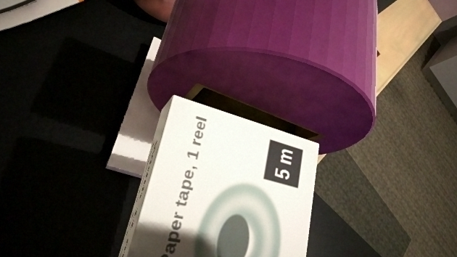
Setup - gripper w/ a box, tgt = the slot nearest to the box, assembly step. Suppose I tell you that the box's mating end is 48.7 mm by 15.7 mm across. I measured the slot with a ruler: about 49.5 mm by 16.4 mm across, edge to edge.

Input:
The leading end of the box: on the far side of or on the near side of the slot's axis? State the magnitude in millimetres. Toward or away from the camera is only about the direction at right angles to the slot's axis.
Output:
18 mm to the near side
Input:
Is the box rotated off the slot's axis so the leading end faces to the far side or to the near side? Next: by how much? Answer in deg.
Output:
4 degrees to the near side
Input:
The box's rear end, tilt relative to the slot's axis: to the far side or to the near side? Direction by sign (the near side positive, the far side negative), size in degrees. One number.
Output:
-4
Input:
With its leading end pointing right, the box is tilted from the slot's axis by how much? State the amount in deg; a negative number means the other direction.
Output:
0
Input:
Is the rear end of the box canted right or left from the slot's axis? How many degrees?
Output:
0 degrees
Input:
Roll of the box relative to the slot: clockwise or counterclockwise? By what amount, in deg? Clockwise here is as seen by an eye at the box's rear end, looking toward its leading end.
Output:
2 degrees counterclockwise
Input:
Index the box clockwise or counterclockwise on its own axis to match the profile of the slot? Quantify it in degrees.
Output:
2 degrees clockwise
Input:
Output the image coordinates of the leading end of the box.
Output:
(241, 125)
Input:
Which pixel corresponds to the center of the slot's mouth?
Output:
(254, 119)
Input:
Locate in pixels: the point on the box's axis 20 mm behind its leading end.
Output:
(229, 188)
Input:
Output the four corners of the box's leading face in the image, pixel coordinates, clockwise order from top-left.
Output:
(173, 91), (319, 143), (291, 150), (162, 107)
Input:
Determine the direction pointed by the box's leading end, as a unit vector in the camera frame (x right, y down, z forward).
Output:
[0.20, -0.93, 0.30]
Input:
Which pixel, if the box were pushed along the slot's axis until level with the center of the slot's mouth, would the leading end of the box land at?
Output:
(248, 94)
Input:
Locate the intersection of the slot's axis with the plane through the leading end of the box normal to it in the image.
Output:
(249, 146)
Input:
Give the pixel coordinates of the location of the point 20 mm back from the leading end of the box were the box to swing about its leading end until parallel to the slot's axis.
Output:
(229, 187)
